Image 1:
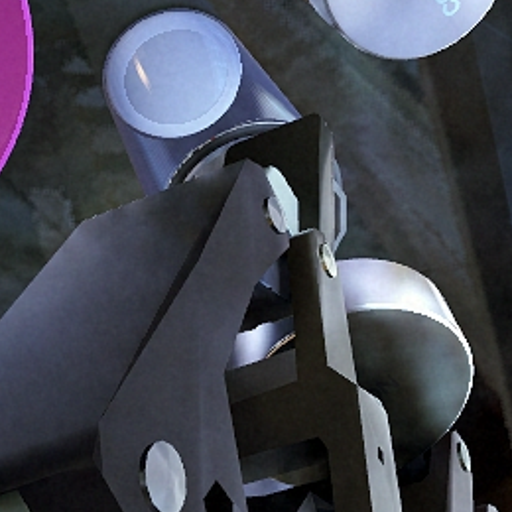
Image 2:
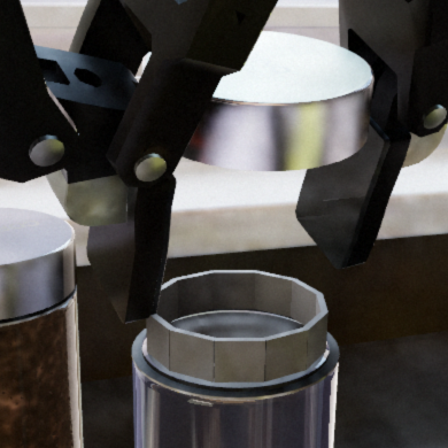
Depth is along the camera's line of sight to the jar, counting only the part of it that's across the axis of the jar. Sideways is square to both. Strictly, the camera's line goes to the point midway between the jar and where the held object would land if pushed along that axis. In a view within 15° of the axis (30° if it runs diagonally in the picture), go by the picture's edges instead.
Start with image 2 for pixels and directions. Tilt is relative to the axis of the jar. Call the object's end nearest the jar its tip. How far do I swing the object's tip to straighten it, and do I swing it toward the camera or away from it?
9°, toward the camera
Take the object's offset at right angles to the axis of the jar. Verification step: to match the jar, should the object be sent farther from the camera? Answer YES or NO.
NO
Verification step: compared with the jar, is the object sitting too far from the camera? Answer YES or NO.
YES
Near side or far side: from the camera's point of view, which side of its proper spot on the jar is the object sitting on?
Far side
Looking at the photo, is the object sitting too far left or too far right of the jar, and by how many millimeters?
Too far right, 2.9 mm
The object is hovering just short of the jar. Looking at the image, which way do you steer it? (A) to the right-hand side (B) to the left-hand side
B
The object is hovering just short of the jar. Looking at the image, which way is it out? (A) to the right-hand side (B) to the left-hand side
A
